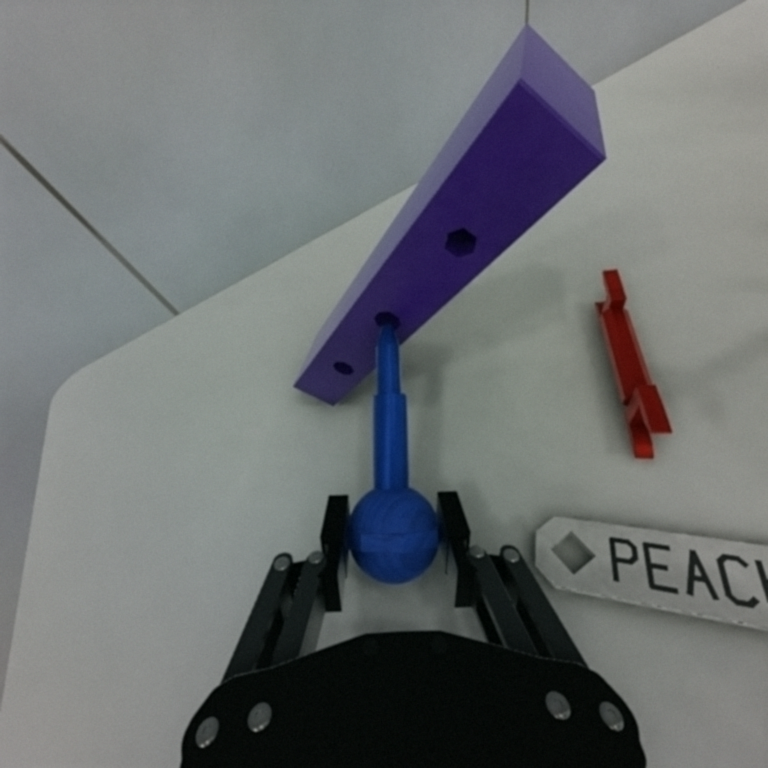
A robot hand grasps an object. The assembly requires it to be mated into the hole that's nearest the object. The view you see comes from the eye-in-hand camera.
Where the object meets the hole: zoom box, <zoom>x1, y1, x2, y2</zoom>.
<zoom>340, 280, 450, 390</zoom>
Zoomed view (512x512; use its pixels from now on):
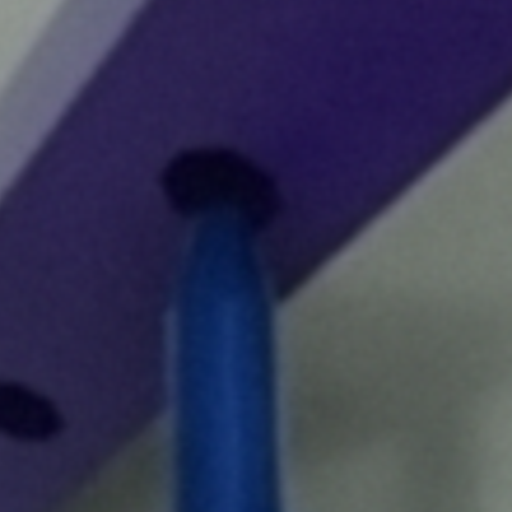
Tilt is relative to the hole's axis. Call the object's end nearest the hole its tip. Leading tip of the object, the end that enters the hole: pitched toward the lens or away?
Toward the lens
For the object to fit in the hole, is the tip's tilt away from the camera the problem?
No
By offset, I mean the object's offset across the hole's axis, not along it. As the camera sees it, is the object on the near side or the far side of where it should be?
the far side
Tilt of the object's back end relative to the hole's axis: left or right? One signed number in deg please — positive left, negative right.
-19
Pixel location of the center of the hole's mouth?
(221, 192)
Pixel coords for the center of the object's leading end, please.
(220, 212)
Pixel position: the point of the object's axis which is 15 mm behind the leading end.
(225, 380)
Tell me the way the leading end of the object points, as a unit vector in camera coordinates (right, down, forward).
[-0.03, -0.98, 0.18]
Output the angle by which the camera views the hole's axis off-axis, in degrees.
48
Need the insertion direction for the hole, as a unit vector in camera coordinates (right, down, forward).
[0.24, -0.81, 0.53]
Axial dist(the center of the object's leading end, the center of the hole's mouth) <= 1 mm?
Yes
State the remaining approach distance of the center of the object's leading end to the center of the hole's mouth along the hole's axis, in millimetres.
1 mm
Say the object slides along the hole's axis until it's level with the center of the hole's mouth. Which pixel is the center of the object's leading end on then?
(222, 205)
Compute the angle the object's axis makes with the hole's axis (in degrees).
28
